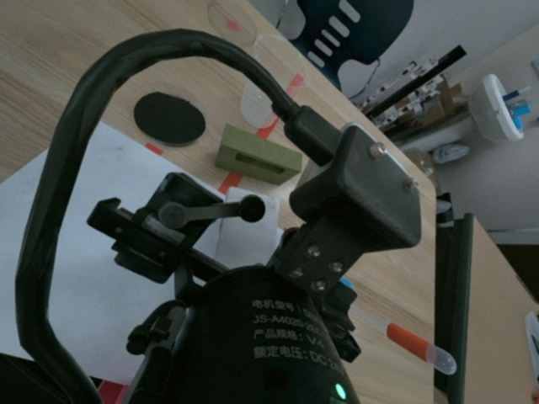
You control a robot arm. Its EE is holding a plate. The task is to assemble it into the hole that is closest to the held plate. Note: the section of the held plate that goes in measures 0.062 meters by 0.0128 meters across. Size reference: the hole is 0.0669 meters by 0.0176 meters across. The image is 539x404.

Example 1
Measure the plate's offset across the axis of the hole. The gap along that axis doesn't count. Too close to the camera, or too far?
Too close.
